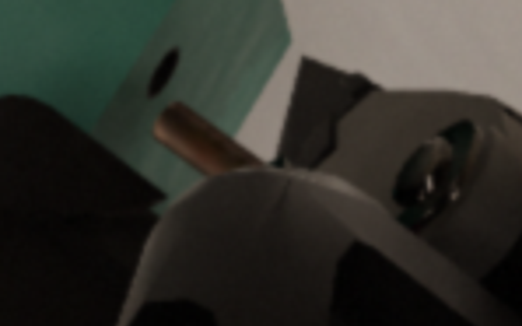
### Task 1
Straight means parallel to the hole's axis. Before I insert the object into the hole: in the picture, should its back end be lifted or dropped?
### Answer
Lifted
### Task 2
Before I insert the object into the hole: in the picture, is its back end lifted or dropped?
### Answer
Dropped
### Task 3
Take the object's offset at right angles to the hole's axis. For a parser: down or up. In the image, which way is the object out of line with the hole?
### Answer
down
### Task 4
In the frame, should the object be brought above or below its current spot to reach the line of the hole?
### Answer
Above
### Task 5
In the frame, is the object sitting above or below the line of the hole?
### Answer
Below
